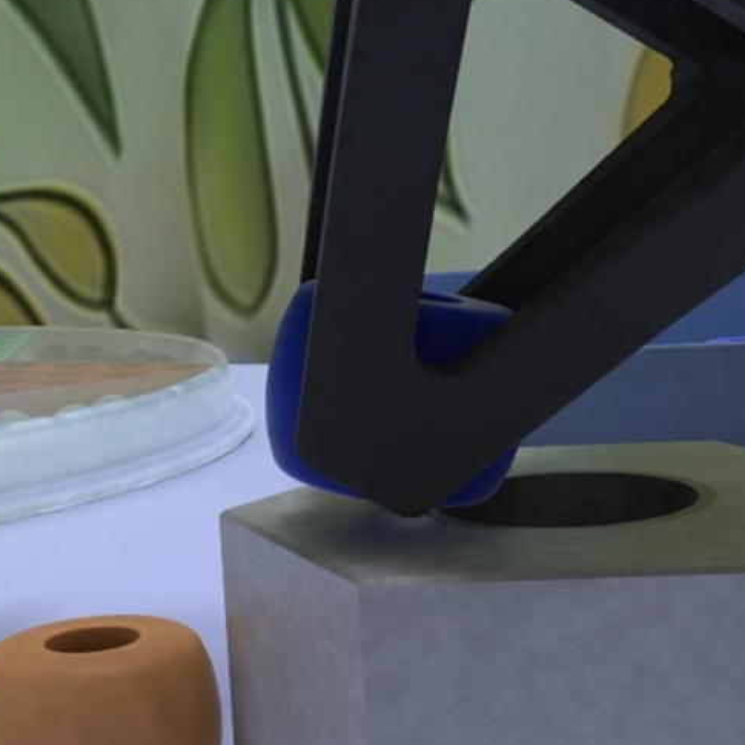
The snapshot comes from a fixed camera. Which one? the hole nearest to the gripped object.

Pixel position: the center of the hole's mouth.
[566, 498]
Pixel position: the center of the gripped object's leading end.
[383, 484]
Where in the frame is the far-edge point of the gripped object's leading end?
[388, 465]
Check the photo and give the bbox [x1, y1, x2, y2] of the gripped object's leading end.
[271, 459, 495, 512]
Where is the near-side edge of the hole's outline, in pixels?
[574, 527]
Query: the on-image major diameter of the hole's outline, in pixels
265 px
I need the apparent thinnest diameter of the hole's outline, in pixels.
55 px
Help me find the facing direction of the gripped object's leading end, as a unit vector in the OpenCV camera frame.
[-0.16, 0.98, 0.12]
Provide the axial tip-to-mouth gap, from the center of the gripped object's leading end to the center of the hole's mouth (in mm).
4 mm
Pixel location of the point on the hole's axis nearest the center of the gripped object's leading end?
[565, 467]
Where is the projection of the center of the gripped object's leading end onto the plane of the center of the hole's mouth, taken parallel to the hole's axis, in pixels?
[385, 516]
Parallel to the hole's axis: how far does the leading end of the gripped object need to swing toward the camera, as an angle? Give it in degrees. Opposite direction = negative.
-1
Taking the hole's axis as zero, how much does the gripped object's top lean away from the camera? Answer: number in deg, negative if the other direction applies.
+1
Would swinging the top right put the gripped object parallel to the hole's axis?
no
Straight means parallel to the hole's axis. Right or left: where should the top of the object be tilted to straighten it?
left
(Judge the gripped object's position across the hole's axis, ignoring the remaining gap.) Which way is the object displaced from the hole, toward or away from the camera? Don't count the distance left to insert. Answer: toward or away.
toward
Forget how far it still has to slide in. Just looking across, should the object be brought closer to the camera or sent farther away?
farther away
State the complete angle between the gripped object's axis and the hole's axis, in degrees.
11°
